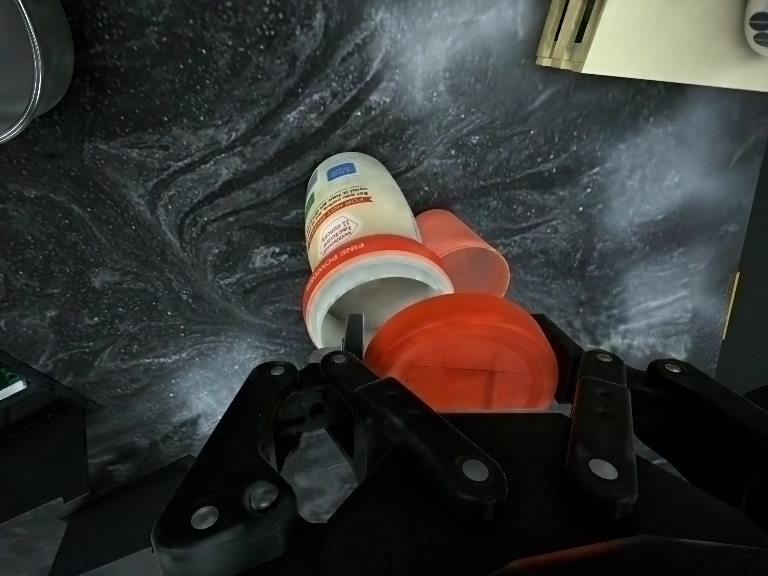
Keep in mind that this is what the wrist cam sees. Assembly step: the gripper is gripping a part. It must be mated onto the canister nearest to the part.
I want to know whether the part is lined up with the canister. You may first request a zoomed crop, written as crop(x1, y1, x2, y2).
crop(210, 140, 550, 480)
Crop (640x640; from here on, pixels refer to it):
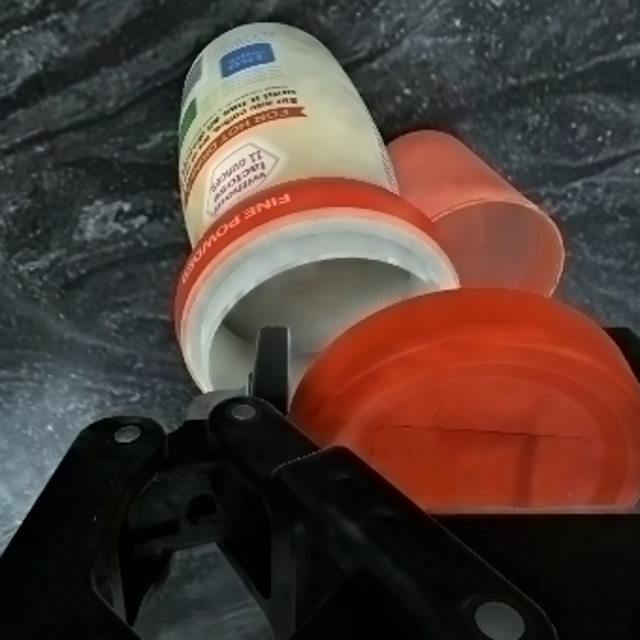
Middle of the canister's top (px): [332, 359]
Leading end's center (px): [458, 433]
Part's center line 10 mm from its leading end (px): [467, 468]
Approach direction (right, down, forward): [-0.17, -0.58, 0.79]
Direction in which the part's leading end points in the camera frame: [-0.03, -0.52, 0.86]
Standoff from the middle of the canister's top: 3.06 cm
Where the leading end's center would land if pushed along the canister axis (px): [418, 339]
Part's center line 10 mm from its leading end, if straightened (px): [474, 470]
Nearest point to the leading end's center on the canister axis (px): [358, 456]
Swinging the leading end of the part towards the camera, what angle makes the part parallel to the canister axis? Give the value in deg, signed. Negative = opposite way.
7
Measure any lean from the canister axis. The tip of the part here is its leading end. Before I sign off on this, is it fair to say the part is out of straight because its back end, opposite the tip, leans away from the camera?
No
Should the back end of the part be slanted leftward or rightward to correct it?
It should be slanted rightward.
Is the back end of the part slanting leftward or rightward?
It slants leftward.
